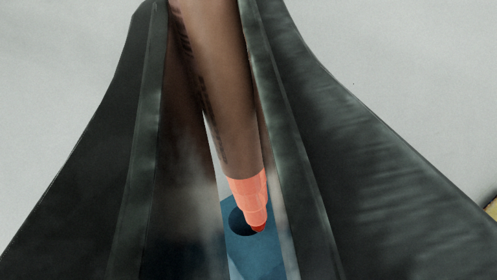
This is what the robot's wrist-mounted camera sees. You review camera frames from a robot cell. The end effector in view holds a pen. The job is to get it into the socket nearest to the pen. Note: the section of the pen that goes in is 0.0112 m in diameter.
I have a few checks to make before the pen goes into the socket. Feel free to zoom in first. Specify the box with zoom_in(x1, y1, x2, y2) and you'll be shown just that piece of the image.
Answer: zoom_in(170, 100, 350, 280)
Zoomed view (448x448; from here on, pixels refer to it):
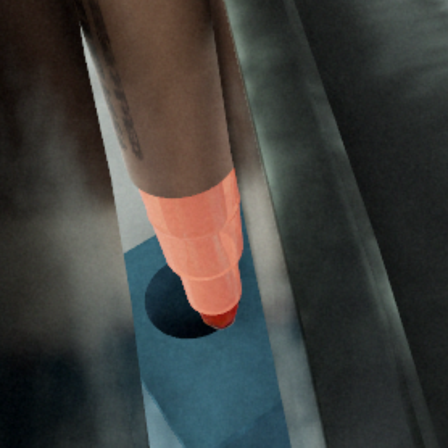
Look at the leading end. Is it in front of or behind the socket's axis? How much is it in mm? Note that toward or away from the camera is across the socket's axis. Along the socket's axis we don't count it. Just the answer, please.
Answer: In front, 7.0 mm
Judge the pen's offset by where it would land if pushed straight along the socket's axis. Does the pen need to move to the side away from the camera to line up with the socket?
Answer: Yes
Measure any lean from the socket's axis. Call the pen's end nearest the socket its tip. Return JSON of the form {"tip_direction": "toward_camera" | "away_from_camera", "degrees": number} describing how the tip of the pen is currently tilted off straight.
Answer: {"tip_direction": "toward_camera", "degrees": 5}
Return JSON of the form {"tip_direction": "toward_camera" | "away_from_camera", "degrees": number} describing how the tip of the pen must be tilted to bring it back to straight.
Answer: {"tip_direction": "away_from_camera", "degrees": 5}
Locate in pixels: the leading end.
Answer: (223, 323)
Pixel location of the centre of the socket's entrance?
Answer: (192, 295)
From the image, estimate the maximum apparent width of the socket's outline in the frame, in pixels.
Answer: 97 px
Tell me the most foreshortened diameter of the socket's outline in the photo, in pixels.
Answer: 82 px
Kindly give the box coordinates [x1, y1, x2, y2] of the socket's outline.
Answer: [144, 255, 240, 338]
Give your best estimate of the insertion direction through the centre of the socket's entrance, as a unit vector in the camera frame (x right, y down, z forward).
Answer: [0.16, 0.70, 0.70]
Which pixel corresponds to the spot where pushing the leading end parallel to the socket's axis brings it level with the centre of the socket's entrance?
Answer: (227, 337)
